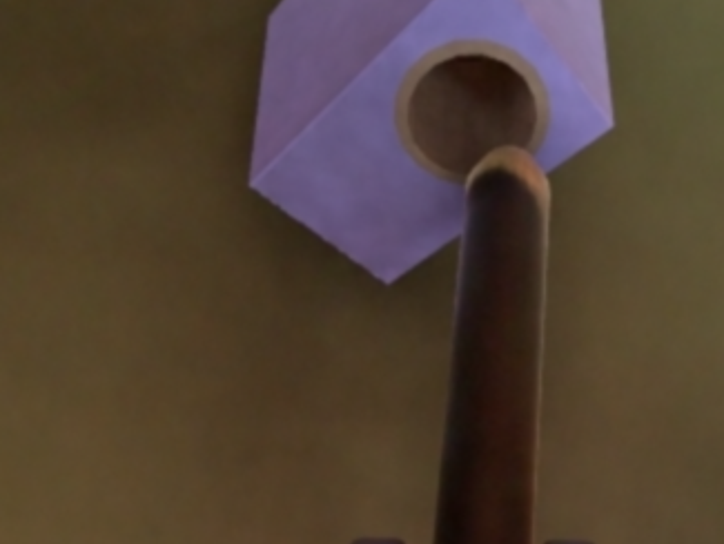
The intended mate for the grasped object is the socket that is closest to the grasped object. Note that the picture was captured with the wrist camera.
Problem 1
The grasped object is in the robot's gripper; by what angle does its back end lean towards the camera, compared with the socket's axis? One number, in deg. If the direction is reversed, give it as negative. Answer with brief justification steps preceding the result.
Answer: Leading end at [508, 169]
50 mm back along its center line: [486, 495]
If it were straight, that would be at [522, 493]
The difference has a component of 1.5 px further from the camera
At about 3.71 px/mm, that's 1.5 / 3.71 = 0.4 mm
Its back end leans asin(0.4 / 50) = 0° that way
Answer: 0
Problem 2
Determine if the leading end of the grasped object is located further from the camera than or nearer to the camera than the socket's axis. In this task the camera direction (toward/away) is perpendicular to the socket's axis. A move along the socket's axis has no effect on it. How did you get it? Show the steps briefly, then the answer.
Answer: Leading end at [508, 169], socket at [472, 119]
Gap along the axis ≈ 3.3 mm
Pushed straight in, it lands at [508, 152]
Its miss has a component of 34.6 px further from the camera
Scale that way ≈ 6.57 px/mm
Offset = 34.6 / 6.57 = 5.3 mm
Answer: further
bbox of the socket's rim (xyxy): [407, 54, 536, 174]
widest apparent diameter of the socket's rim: 129 px
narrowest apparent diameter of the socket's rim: 120 px
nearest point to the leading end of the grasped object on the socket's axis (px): [472, 137]
